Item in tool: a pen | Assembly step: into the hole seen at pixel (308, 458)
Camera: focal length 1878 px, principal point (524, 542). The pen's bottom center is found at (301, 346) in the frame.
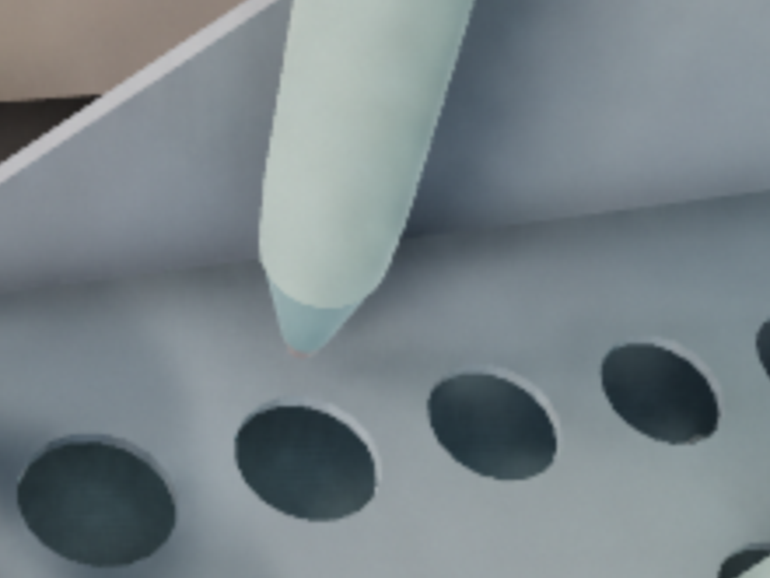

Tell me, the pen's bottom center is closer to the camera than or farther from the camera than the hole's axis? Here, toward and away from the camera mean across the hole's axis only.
Farther

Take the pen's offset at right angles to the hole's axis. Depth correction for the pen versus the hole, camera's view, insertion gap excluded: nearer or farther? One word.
nearer

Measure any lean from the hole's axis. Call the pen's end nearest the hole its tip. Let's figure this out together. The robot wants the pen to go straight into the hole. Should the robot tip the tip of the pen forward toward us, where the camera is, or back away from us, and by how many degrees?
Forward toward us, 11 degrees.

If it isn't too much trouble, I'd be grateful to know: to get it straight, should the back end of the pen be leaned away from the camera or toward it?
Away

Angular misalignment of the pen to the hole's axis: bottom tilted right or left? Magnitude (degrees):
Right, 4°

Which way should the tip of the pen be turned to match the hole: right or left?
Left

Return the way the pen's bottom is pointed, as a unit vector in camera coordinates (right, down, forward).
[-0.22, 0.41, 0.89]

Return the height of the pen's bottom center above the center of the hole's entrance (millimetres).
3.5 mm

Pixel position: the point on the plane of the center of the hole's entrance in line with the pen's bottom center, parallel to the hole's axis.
(291, 373)

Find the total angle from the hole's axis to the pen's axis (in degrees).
12°
